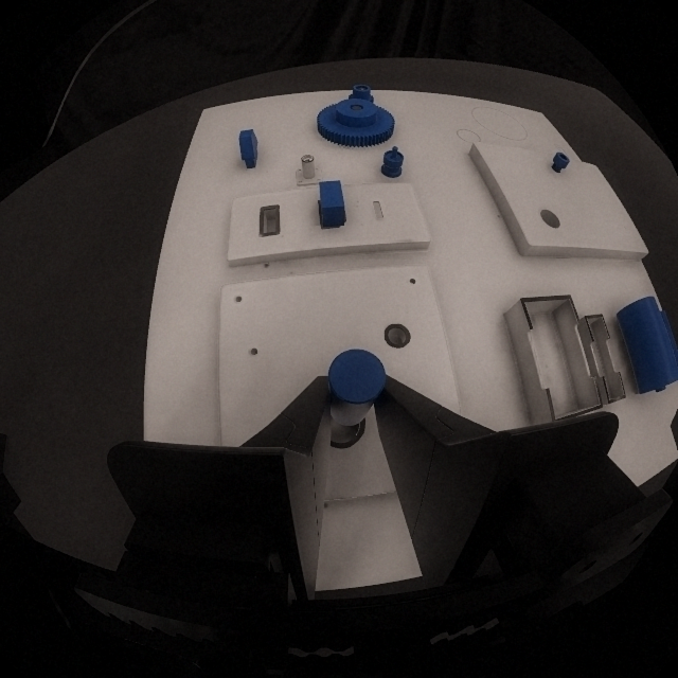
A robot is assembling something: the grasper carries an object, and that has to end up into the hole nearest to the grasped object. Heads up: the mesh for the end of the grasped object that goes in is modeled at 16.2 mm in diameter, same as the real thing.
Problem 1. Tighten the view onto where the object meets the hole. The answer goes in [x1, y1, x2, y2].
[300, 360, 410, 470]
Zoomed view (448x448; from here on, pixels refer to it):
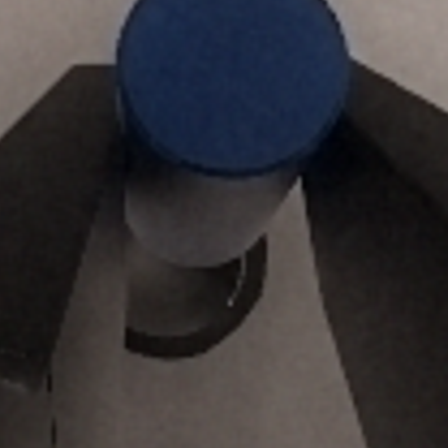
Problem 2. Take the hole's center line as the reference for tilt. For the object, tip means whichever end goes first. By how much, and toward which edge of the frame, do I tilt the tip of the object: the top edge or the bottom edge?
2° toward the top edge
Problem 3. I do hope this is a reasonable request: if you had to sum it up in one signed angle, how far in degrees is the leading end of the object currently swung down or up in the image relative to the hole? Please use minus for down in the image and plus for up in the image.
-2°
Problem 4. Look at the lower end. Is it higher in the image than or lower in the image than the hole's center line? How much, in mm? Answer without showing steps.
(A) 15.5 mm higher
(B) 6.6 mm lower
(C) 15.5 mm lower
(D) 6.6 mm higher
D
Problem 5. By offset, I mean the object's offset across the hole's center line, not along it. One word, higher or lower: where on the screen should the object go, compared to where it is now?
lower
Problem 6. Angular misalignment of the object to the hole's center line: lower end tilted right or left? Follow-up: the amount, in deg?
1 degree left
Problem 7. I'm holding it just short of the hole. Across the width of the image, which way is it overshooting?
To the right.
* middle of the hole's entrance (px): [166, 258]
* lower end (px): [197, 191]
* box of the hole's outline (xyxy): [87, 180, 245, 335]
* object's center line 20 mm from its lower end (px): [208, 152]
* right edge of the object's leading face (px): [274, 191]
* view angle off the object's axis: 11 degrees
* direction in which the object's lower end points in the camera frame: [-0.02, 0.38, 0.92]
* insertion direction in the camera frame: [0.00, 0.34, 0.94]
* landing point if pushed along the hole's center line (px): [196, 198]
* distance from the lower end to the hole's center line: 7.3 mm
